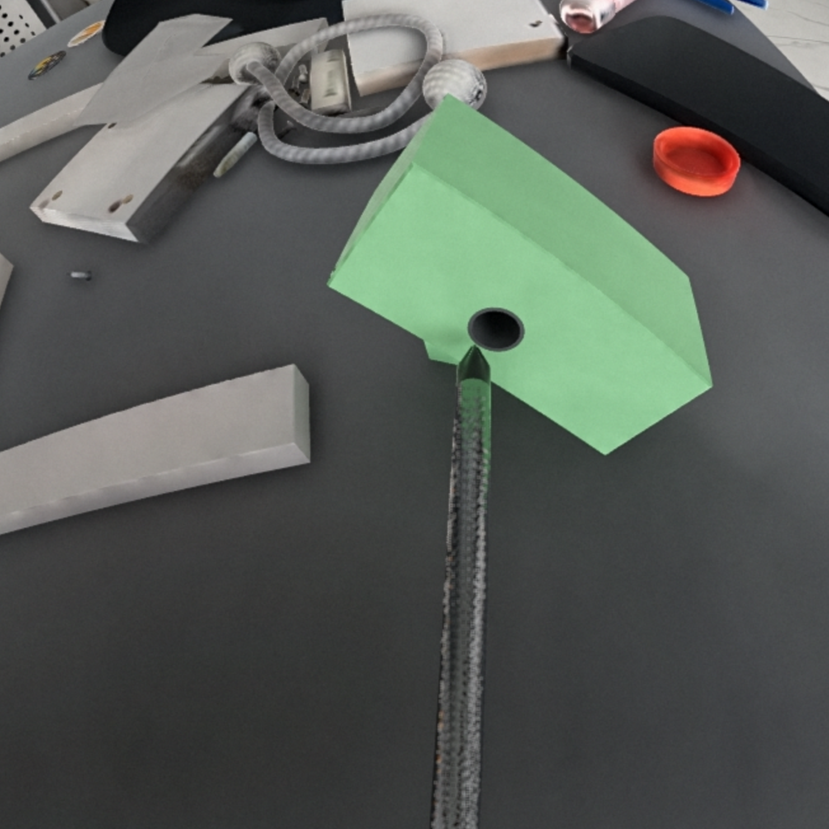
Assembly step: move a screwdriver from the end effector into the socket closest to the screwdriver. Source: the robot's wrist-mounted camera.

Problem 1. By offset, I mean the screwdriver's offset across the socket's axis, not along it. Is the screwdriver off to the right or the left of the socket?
It's off to the left.
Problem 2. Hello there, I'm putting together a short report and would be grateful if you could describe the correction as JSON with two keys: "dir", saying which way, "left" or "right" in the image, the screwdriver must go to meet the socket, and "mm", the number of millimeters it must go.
{"dir": "right", "mm": 3.3}
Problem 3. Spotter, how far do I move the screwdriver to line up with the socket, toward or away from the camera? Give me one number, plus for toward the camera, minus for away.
+2.8 mm
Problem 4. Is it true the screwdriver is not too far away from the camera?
No
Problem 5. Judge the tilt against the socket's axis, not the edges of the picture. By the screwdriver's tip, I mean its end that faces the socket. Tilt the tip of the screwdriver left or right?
Right
